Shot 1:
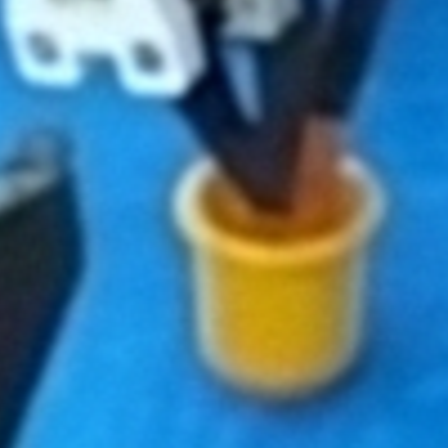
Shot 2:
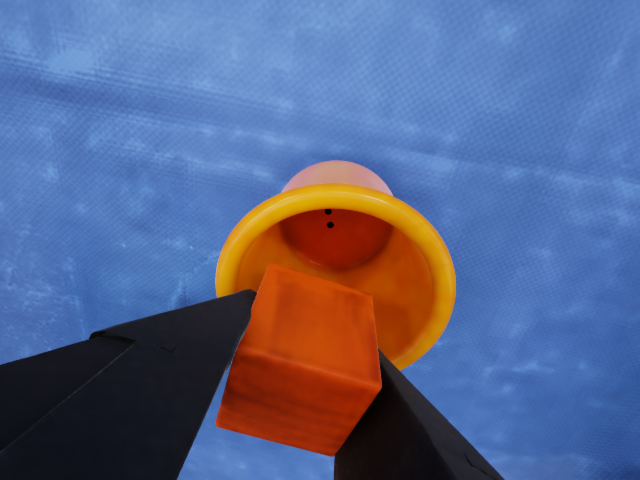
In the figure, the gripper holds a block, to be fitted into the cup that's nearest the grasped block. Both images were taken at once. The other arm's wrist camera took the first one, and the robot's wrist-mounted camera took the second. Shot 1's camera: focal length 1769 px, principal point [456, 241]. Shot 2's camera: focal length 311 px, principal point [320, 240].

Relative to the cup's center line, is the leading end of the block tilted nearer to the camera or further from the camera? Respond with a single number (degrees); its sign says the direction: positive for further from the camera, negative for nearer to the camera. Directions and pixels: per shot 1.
0
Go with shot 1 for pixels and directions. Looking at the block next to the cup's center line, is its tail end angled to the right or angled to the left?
Right
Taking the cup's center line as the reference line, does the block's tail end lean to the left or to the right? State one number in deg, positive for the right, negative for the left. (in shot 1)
+4
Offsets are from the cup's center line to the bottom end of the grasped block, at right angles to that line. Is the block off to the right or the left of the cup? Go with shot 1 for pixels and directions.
It's off to the right.
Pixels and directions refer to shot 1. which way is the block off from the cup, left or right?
right
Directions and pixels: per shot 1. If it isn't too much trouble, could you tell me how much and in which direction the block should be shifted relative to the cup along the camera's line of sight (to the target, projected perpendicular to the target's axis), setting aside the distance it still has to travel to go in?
7 mm away from the camera
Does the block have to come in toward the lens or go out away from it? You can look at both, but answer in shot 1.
out
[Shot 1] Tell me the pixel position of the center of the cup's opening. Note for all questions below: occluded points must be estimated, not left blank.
[280, 197]
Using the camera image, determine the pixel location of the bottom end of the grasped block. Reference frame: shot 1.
[290, 207]
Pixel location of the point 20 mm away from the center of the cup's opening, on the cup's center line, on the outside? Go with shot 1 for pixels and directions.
[279, 142]
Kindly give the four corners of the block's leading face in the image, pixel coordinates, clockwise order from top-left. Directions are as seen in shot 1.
[262, 175], [340, 192], [319, 240], [237, 222]
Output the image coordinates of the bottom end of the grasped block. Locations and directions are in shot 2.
[306, 314]
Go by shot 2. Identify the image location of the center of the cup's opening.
[334, 303]
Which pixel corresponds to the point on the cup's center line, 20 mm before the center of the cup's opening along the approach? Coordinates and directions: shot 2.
[330, 367]
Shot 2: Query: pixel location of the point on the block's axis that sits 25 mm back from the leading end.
[291, 409]
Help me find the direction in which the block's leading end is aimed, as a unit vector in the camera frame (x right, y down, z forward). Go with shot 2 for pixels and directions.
[0.07, -0.49, 0.87]
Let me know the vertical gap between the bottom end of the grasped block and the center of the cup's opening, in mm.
1 mm
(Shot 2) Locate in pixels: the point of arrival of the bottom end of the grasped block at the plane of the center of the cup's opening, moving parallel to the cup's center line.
[307, 311]
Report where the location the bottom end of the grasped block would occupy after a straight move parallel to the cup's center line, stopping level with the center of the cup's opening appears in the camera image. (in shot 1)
[290, 210]
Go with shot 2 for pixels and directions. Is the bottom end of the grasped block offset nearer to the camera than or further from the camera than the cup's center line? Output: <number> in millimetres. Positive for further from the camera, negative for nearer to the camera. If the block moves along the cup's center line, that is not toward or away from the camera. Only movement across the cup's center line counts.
+3
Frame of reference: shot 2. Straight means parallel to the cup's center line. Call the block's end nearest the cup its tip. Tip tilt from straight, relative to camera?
4° toward the camera.
